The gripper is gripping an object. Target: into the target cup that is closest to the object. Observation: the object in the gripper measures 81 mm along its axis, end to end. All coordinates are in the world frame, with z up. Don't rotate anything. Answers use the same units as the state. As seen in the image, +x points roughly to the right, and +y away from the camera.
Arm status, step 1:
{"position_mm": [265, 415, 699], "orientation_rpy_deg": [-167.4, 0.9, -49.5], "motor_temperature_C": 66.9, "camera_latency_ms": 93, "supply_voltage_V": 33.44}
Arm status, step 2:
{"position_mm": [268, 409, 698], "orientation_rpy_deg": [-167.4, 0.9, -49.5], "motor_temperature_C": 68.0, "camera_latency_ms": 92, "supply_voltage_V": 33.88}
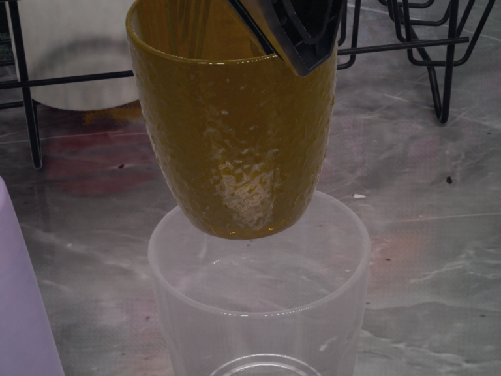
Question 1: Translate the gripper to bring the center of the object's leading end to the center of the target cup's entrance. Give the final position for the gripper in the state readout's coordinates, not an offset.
[272, 395, 689]
